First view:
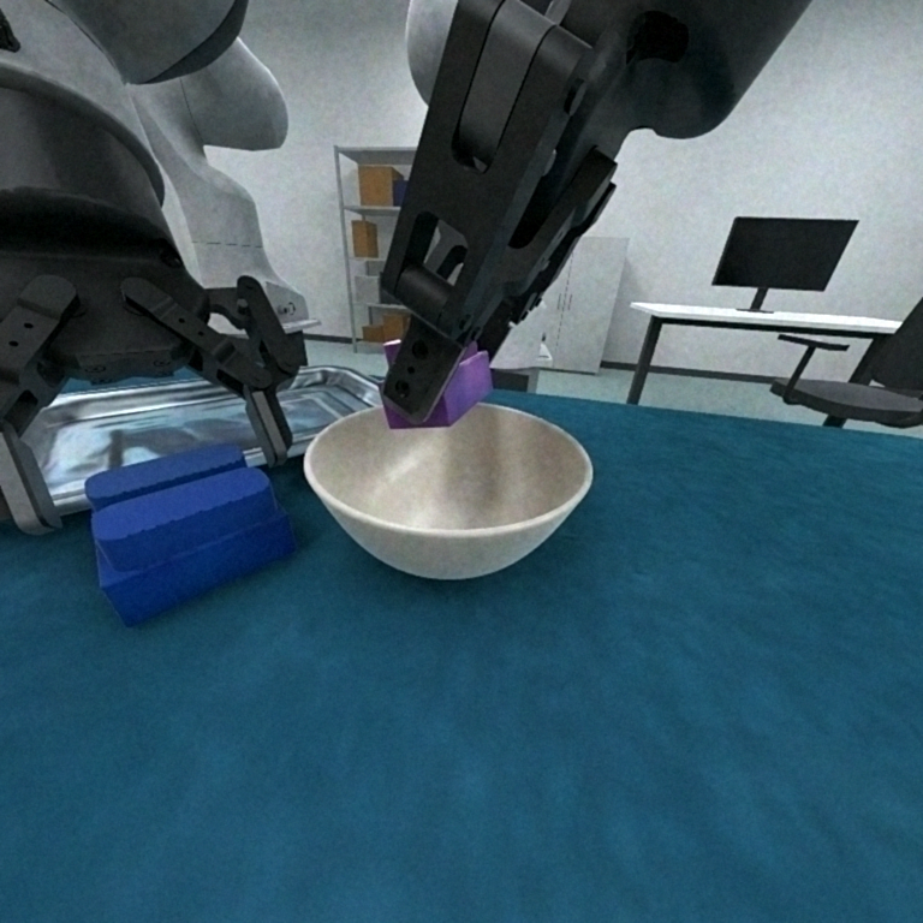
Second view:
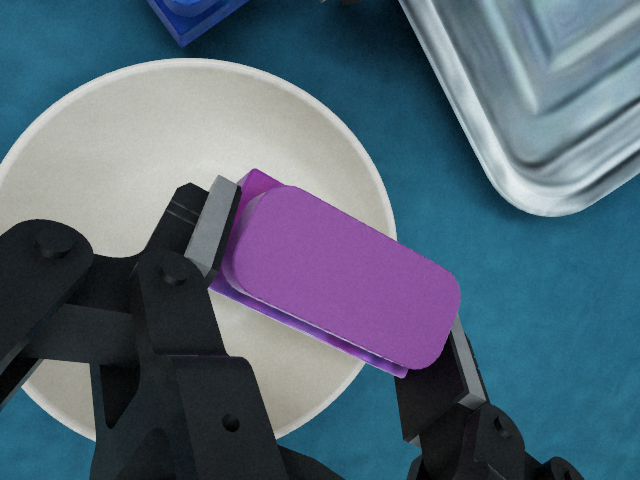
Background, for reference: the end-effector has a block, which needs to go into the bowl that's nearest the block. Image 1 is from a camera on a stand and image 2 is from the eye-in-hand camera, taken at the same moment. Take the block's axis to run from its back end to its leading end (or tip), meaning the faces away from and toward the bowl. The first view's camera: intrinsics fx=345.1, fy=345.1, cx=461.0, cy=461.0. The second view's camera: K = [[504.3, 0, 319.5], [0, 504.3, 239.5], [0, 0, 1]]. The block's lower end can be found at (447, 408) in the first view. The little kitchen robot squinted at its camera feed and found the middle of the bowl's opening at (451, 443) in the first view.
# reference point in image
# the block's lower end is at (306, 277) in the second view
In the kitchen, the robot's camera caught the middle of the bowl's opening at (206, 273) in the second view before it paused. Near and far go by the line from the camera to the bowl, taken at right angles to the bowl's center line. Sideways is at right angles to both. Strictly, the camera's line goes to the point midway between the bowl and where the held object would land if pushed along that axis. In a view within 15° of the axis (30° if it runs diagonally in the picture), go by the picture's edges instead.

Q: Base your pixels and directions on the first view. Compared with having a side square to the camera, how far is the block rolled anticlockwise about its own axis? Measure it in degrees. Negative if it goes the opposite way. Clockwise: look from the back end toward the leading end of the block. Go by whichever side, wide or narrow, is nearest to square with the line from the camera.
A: -27
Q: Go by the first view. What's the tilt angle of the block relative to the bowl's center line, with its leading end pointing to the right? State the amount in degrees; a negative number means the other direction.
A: 13
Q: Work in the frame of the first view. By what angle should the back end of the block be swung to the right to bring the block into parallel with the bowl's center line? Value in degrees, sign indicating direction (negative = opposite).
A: 13
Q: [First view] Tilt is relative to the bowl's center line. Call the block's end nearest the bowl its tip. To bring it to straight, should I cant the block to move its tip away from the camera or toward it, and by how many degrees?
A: Tip away from the camera, 6°
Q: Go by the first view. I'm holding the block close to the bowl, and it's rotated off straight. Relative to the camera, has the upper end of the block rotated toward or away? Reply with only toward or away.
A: away
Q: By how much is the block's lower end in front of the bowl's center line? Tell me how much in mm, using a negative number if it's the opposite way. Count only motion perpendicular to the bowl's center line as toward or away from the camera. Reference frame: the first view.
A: -28
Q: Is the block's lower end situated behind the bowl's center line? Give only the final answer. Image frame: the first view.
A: yes
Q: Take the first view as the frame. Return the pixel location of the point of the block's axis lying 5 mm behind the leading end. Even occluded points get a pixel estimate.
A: (445, 398)
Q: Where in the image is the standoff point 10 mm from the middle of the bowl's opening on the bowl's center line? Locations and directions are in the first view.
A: (452, 422)
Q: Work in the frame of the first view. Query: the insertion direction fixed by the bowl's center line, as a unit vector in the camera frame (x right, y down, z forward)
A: [-0.05, 0.88, 0.48]
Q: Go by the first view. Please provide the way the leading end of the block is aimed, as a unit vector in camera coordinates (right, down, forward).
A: [0.17, 0.91, 0.39]
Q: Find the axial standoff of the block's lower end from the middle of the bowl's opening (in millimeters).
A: 6 mm
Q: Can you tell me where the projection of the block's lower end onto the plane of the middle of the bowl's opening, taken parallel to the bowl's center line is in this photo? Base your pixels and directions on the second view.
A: (302, 272)
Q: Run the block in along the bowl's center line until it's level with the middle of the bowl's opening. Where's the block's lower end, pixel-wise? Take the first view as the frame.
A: (447, 419)
